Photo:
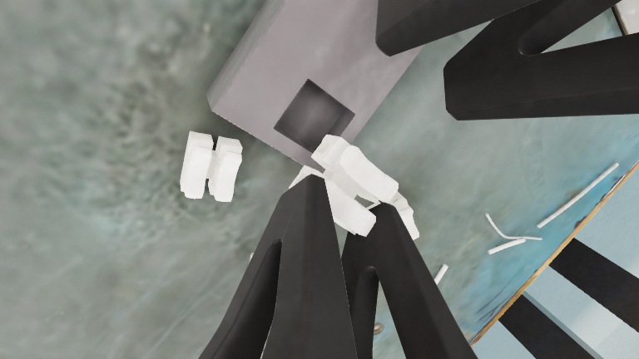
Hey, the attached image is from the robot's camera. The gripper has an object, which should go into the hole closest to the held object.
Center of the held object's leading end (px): (333, 181)
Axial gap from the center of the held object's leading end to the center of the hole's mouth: 27.1 mm
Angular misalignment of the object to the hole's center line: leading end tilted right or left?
Left
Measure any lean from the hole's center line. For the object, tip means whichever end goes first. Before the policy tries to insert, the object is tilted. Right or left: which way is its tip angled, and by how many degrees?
Left, 5 degrees
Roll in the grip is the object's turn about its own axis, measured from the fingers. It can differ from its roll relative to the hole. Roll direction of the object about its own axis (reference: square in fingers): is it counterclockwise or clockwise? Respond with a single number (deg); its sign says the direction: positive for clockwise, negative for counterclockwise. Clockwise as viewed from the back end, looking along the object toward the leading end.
15
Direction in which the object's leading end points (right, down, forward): [-0.41, -0.18, 0.89]
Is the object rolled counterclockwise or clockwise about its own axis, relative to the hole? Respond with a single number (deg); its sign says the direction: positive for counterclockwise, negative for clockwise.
-6
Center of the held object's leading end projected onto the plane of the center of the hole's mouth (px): (302, 144)
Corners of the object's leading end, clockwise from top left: (326, 133), (375, 175), (339, 226), (287, 188)
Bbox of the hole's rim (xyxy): [272, 77, 356, 159]
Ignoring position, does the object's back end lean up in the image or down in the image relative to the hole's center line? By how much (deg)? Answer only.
Up, 15°
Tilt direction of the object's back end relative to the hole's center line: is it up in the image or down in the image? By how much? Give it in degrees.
Up, 15°
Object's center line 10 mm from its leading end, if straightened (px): (348, 199)
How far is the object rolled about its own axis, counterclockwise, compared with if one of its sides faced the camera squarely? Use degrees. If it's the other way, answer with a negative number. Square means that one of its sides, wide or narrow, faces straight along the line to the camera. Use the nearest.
-14
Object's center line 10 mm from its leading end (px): (351, 189)
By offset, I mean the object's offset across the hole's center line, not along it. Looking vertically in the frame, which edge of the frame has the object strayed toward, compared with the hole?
The bottom edge
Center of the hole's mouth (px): (315, 121)
